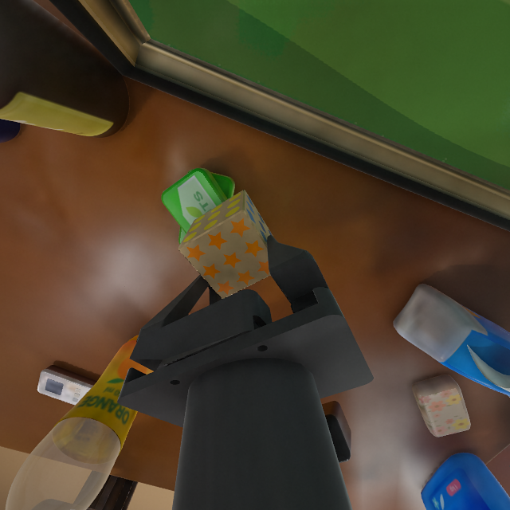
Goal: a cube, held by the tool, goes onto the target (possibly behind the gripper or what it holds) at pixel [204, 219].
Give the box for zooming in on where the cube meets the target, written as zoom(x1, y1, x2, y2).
zoom(90, 90, 380, 380)
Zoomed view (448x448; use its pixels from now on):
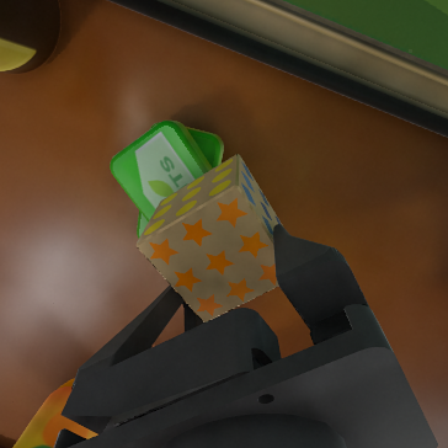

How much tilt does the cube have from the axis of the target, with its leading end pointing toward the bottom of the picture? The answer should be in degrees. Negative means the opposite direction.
-9

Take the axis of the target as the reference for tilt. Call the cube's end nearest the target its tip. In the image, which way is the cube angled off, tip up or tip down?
Tip up

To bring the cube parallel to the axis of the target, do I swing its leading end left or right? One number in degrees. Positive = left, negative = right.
-4

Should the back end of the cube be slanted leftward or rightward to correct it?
It should be slanted leftward.

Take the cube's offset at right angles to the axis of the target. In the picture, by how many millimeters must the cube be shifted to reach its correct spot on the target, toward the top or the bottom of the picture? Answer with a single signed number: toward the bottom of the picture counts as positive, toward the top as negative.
-7 mm

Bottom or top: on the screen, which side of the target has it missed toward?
bottom

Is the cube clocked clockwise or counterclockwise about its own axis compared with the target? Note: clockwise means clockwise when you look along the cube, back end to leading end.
Clockwise

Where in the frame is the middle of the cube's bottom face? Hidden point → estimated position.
x=224, y=215

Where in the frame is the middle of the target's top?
x=177, y=199

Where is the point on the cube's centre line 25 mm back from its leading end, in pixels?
x=222, y=234

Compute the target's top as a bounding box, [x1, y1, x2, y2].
[103, 115, 247, 270]

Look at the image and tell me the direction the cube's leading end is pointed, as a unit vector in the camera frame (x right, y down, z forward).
[-0.03, -0.50, 0.87]

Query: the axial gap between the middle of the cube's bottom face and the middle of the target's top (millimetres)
11

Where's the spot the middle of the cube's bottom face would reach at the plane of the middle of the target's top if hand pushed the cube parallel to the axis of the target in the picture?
x=226, y=211

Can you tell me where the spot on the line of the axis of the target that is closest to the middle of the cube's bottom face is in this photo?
x=172, y=203
